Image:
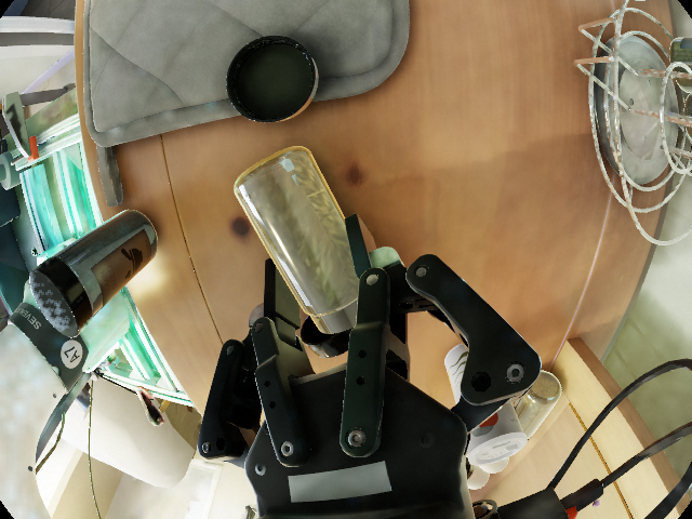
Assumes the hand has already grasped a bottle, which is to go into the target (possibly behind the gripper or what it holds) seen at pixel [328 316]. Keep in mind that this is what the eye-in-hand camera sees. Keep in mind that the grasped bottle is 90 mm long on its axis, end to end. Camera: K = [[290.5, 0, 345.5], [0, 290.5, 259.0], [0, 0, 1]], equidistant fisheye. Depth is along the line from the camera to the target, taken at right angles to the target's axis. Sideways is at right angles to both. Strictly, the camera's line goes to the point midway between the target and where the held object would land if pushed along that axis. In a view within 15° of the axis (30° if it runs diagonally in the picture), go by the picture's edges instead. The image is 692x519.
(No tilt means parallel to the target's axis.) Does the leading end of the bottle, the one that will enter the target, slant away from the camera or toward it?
toward
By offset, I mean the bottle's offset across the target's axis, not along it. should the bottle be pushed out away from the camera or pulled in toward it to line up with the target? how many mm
pushed out away from the camera, 17 mm
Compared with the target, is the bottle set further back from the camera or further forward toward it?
Further forward
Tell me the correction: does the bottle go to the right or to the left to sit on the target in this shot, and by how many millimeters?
To the left, 12 millimeters
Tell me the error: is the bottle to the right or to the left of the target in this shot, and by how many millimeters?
To the right, 12 millimeters
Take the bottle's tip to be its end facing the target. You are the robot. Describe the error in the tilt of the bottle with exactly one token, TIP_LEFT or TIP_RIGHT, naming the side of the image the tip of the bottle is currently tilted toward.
TIP_LEFT
